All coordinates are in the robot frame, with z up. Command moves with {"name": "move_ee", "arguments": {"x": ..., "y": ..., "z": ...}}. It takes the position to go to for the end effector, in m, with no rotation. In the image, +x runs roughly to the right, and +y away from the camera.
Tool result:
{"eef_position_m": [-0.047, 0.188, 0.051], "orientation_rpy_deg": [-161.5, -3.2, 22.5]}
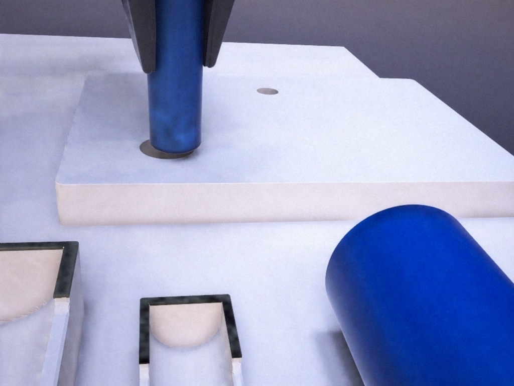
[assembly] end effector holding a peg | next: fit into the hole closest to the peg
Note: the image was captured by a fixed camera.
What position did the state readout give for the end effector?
[-0.047, 0.188, 0.051]

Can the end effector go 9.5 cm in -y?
{"name": "move_ee", "arguments": {"x": -0.047, "y": 0.093, "z": 0.051}}

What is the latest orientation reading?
[-161.5, -3.2, 22.5]
